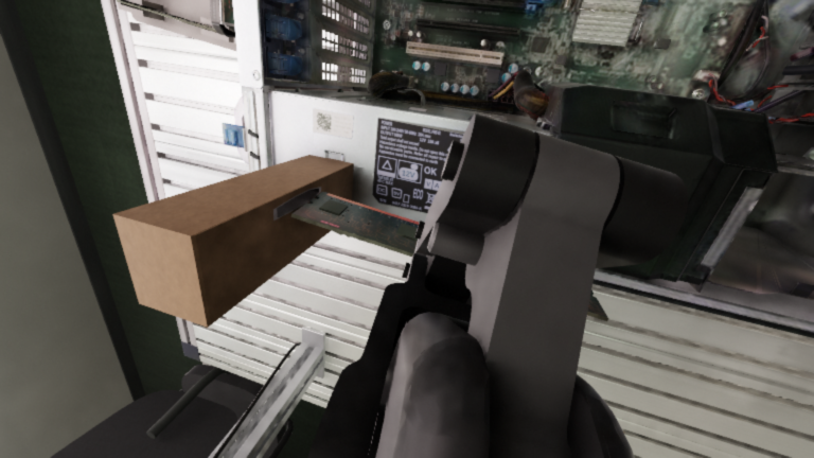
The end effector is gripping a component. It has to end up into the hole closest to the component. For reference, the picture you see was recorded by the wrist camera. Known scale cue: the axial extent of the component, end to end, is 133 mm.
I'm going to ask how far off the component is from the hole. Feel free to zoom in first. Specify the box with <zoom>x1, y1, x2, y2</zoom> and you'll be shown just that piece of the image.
<zoom>220, 110, 430, 320</zoom>
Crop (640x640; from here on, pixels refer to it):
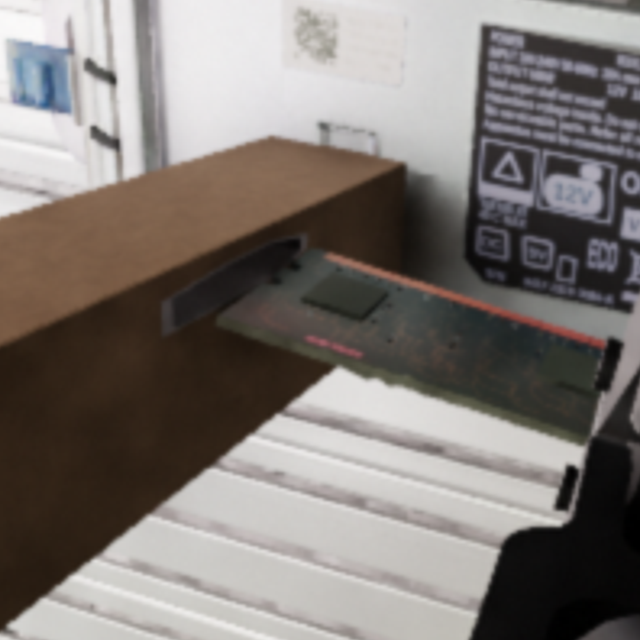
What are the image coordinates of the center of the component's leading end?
x=268, y=282
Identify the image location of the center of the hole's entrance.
x=243, y=275
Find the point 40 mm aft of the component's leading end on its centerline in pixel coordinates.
x=521, y=365
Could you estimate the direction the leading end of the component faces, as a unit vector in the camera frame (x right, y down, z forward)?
[-0.95, -0.31, 0.05]
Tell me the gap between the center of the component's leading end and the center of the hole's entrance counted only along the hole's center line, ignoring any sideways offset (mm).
4.3 mm
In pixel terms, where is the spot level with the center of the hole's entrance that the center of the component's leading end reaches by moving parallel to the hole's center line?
x=243, y=276
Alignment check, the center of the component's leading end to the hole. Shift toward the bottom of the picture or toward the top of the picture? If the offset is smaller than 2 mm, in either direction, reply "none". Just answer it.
none
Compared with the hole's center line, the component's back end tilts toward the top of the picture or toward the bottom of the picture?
down
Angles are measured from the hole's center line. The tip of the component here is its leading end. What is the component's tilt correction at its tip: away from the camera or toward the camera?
The tip needs 8.5° away from the camera.
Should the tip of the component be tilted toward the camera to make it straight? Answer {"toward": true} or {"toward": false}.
{"toward": false}
